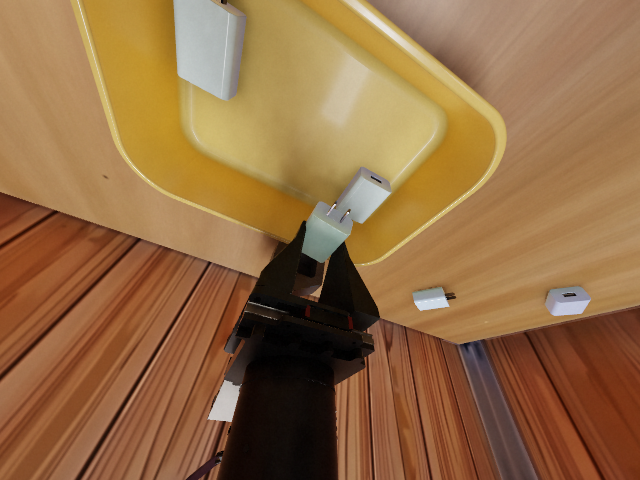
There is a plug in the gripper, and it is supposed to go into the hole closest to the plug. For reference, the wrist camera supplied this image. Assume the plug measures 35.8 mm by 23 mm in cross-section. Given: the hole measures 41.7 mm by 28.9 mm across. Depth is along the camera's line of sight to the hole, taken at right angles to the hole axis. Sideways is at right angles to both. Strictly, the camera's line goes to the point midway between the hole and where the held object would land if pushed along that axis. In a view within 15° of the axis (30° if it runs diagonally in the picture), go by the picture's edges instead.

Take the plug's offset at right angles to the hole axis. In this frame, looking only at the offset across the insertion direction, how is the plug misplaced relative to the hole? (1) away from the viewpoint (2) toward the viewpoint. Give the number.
2

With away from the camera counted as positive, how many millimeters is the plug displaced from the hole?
-4.9 mm

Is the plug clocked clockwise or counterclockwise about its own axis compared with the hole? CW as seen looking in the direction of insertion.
Clockwise

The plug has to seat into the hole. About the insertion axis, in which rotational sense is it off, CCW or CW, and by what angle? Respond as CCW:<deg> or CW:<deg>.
CW:10

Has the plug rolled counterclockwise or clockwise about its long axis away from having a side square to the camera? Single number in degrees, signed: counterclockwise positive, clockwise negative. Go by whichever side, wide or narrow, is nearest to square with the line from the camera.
11

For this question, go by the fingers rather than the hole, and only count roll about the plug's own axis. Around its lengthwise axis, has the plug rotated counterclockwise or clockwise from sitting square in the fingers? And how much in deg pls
Clockwise, 11°

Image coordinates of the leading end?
[311, 247]

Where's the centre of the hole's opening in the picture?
[300, 262]

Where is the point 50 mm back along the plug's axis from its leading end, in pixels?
[335, 215]

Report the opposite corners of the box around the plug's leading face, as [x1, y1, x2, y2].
[291, 231, 329, 264]

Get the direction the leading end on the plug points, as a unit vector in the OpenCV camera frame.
[-0.44, 0.56, 0.70]

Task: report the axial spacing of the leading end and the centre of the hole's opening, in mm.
37.2 mm

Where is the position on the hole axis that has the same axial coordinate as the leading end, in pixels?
[313, 244]

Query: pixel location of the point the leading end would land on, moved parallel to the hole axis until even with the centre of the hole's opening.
[298, 265]

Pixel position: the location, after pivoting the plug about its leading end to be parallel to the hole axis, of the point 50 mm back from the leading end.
[335, 215]
